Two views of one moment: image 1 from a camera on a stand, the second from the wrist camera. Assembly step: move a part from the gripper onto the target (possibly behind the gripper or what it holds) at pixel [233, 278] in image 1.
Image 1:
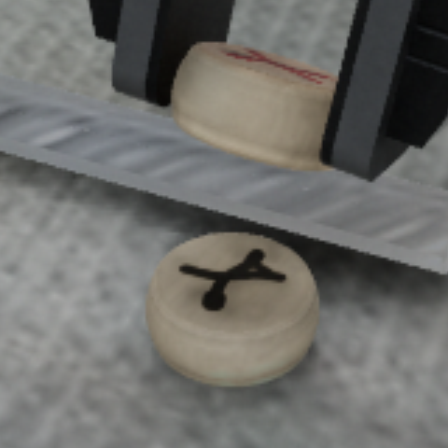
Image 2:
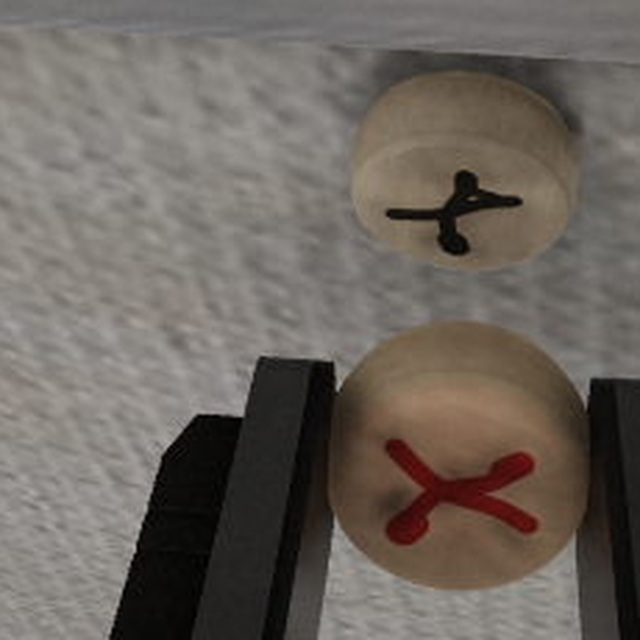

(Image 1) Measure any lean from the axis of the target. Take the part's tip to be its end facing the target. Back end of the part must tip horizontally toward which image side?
Left
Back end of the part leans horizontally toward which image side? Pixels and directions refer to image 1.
Right
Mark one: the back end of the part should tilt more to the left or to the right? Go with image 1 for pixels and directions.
left
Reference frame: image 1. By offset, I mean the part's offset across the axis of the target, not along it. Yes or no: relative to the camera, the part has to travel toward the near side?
No
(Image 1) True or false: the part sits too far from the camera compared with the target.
False
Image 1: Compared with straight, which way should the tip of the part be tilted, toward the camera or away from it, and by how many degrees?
Away from the camera, 24°
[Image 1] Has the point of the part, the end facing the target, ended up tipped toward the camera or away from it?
Toward the camera
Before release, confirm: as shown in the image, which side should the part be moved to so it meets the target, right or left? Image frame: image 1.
Left
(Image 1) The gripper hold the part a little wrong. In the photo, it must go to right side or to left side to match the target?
Left side
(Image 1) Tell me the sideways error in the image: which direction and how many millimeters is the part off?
Right, 2.4 mm
